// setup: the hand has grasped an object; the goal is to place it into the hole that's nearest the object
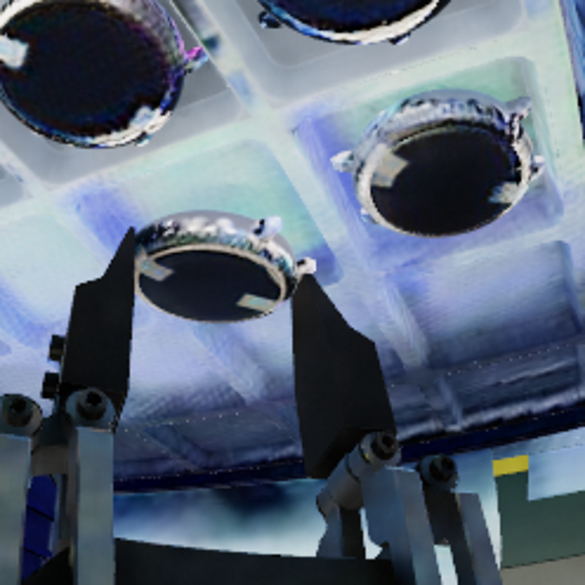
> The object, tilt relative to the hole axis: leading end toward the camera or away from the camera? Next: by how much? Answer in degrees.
toward, 5°

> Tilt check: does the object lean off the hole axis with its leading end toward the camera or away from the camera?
toward
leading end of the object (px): [213, 250]
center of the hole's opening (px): [212, 244]
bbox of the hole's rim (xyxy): [60, 135, 351, 321]
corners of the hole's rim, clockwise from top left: [60, 201], [262, 135], [351, 281], [177, 321]
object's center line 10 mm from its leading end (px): [210, 282]
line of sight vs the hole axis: 52°
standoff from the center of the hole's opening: 2.2 mm
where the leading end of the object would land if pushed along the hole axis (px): [213, 244]
